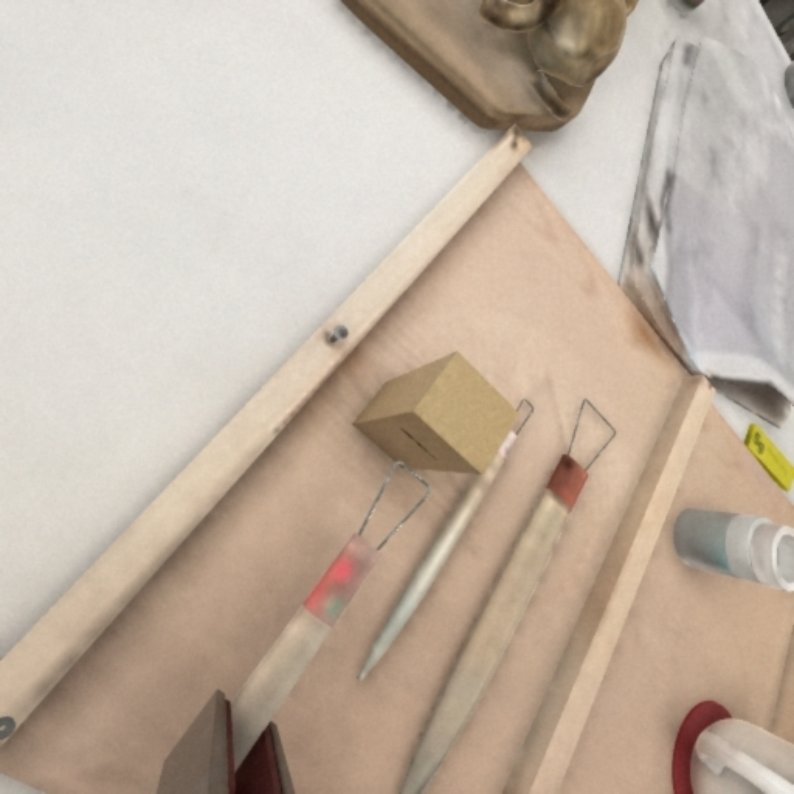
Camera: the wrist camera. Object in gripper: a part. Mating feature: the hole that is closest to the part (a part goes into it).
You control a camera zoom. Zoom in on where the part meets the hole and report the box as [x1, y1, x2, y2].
[240, 360, 510, 630]
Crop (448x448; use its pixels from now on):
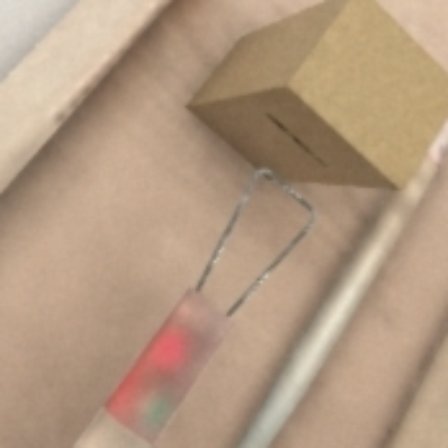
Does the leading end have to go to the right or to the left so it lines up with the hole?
Left
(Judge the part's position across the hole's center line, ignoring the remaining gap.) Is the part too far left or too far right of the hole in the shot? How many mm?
Right, 6 mm
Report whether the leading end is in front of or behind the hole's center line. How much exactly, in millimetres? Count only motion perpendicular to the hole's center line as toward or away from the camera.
Can't tell exactly from this view: probably between 16 mm in front and 5 mm in front. A closer look or another angle would help.
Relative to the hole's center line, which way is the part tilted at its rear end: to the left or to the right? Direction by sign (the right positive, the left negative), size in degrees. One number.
0
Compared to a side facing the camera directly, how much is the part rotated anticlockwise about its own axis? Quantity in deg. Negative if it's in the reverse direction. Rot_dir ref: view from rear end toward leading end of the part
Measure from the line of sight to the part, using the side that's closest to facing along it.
-23
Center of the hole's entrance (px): x=297, y=140
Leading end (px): x=291, y=189
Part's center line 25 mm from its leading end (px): x=235, y=269
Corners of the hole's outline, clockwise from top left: x=264, y=113, x=269, y=113, x=329, y=167, x=323, y=167
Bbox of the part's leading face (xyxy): [263, 164, 319, 212]
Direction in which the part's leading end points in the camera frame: [0.58, -0.74, 0.34]
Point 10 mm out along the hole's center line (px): x=277, y=169
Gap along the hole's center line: 14 mm
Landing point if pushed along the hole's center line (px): x=319, y=147
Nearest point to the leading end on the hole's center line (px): x=269, y=180
